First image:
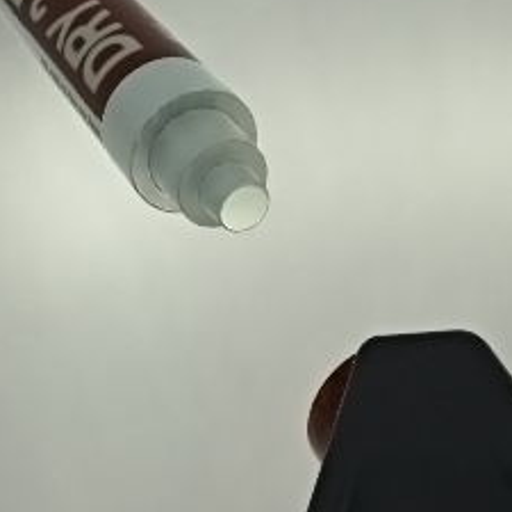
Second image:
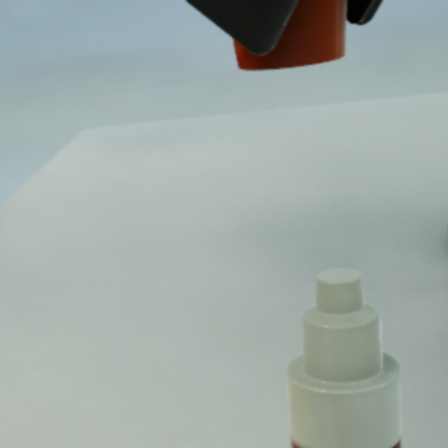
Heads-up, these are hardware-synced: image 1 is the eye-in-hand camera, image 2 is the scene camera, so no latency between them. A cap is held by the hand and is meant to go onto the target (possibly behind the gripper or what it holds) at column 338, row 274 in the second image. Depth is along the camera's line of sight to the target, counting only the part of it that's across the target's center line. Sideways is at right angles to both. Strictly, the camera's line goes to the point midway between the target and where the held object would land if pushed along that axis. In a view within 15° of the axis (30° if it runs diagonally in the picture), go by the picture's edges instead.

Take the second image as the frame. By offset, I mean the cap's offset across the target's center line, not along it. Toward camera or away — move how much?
0.7 mm toward the camera.
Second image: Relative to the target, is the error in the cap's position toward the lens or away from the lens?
Away from the lens
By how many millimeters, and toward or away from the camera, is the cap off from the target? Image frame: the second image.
0.7 mm away from the camera.
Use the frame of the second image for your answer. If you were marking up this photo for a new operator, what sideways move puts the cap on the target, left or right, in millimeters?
Right, 4.8 mm
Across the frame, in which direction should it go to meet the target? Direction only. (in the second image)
right
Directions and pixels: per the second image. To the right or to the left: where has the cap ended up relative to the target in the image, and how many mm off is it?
To the left, 4.8 mm
